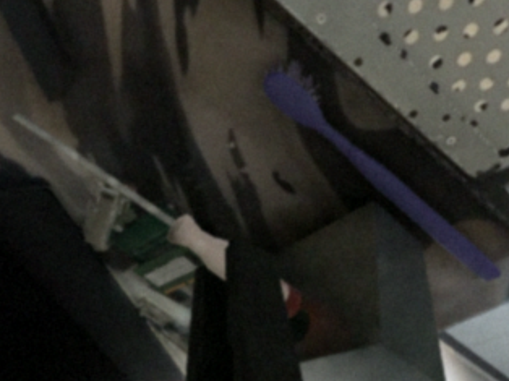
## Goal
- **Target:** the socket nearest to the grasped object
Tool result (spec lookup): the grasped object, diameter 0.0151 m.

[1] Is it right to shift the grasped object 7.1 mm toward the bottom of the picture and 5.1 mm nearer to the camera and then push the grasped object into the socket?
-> Yes. It's already straight, so go ahead.

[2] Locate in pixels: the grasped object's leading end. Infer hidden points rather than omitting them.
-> (292, 306)

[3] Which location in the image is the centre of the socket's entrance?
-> (296, 327)

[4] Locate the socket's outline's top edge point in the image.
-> (305, 310)

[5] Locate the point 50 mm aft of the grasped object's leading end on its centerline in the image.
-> (209, 248)

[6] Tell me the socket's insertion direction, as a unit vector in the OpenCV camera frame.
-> [0.73, 0.59, 0.35]

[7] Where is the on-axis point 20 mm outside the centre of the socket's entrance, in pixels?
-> (264, 307)

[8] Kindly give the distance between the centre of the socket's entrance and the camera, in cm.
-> 16.6 cm

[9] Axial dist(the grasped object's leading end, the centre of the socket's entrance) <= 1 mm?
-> no

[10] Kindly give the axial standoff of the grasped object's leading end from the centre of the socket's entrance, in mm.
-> 3.9 mm

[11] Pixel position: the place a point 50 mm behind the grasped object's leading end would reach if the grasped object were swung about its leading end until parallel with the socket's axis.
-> (208, 251)

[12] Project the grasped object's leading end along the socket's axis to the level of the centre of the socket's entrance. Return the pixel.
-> (298, 309)
